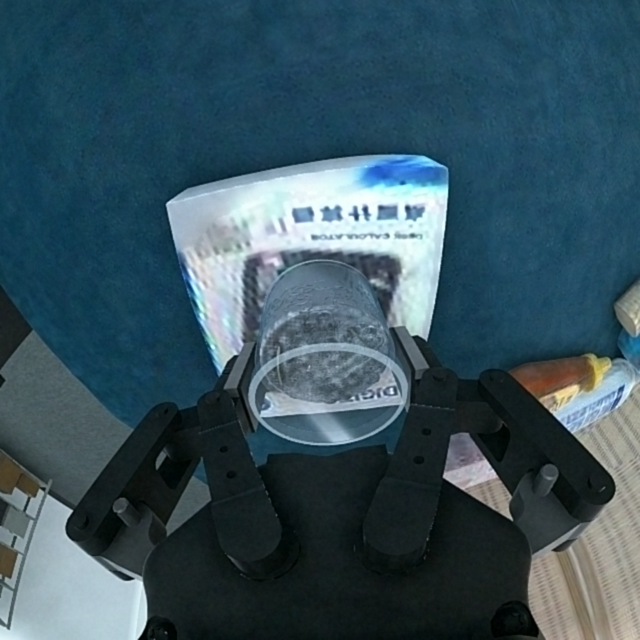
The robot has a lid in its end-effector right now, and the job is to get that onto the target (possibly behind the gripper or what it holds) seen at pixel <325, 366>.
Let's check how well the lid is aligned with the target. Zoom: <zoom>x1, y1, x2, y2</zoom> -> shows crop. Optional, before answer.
<zoom>230, 230, 470, 470</zoom>
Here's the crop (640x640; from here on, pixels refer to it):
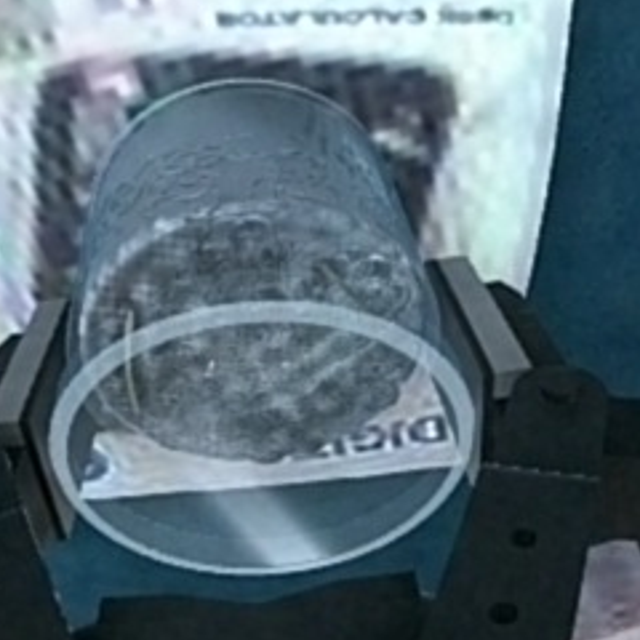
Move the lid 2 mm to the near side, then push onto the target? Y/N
Yes. It's already straight, so go ahead.
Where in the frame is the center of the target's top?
(255, 362)
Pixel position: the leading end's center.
(261, 428)
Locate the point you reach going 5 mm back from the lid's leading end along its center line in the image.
(263, 455)
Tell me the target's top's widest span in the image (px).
378
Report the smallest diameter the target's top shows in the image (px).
275
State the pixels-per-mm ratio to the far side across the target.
4.7
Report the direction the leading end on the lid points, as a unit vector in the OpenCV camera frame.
[-0.03, -0.59, 0.80]
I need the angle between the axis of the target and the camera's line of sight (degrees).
43.9
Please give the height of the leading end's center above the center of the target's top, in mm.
11
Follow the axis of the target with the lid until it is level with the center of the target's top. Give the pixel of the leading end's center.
(256, 374)
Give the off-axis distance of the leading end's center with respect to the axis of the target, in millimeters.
2
